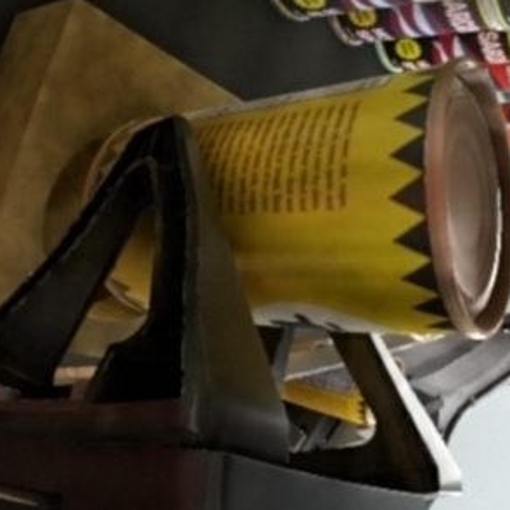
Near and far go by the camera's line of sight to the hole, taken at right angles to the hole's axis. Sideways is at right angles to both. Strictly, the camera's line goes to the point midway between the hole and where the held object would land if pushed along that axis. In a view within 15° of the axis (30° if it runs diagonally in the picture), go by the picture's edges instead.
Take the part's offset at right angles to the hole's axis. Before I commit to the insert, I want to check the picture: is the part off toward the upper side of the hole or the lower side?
It's off toward the upper side in the picture.

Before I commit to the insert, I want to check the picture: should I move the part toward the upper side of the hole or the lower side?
Move it toward the lower side in the picture.

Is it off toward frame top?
Yes

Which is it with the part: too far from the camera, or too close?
Too far from the camera, 3 mm.

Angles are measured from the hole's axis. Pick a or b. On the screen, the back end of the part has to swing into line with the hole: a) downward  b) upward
a
